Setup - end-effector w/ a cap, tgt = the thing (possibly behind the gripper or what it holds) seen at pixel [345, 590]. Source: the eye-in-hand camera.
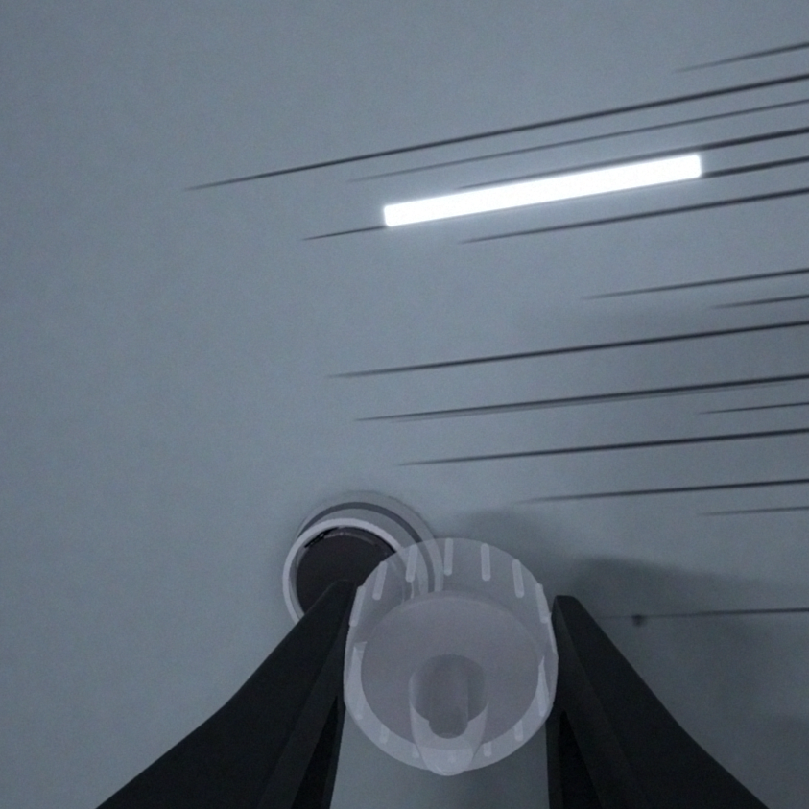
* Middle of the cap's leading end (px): (451, 628)
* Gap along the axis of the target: 12.5 mm
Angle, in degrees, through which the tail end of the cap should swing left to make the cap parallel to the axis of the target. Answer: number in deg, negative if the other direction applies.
12.1
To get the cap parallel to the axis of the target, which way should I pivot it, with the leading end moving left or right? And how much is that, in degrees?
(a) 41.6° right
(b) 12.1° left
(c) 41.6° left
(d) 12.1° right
d
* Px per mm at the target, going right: 5.4
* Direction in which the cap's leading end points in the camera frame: [-0.01, -0.23, 0.97]
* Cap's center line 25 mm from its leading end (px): (447, 765)
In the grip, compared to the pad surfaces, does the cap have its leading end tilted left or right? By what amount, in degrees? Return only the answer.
Right, 0.3°
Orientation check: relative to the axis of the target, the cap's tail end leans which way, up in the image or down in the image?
Down
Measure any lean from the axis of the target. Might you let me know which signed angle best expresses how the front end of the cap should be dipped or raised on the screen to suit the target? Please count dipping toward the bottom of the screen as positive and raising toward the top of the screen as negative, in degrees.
+8.4°
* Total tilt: 14.8°
